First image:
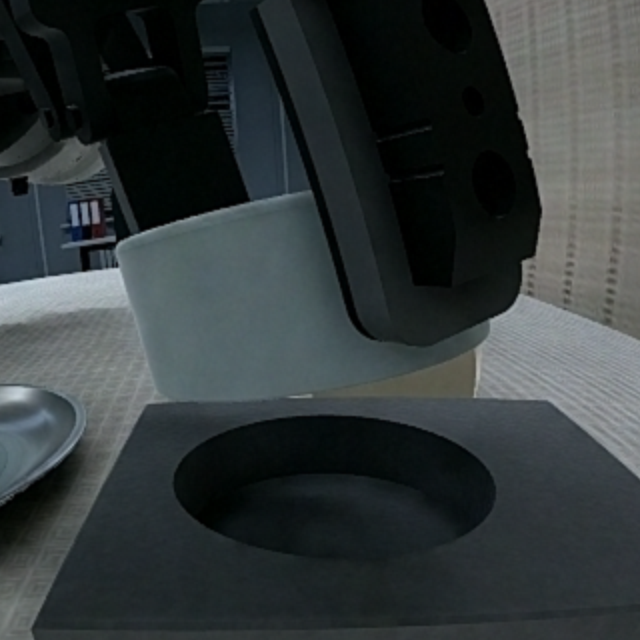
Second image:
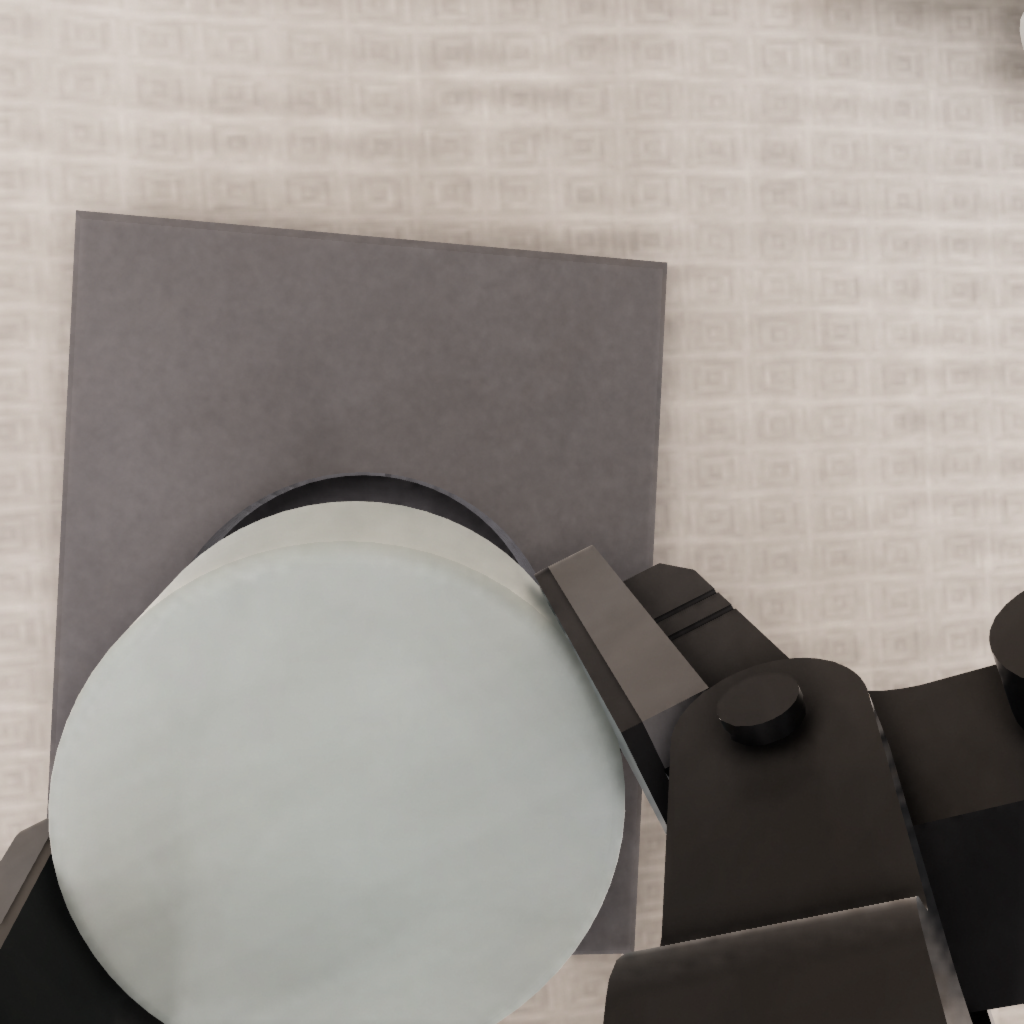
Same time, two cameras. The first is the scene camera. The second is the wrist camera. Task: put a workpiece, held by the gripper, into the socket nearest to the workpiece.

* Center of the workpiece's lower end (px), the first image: (319, 344)
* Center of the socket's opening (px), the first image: (335, 469)
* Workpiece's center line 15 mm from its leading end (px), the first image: (299, 248)
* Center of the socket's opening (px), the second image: (363, 672)
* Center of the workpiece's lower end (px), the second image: (357, 726)
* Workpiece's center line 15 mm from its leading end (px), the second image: (350, 788)
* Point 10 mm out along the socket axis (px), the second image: (362, 686)
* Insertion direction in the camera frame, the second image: [-0.15, -0.01, 0.99]
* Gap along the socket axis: 21 mm
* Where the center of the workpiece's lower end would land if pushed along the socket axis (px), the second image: (359, 691)
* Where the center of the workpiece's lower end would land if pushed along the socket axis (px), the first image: (319, 468)
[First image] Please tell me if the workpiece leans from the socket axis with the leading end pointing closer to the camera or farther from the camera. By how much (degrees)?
0°
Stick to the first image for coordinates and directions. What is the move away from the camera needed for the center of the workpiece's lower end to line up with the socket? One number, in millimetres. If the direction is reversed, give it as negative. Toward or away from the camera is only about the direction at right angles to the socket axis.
0
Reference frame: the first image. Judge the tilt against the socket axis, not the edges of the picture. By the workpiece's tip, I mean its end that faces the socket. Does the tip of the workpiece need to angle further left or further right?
Further left
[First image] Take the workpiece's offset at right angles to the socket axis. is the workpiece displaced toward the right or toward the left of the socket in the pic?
toward the left
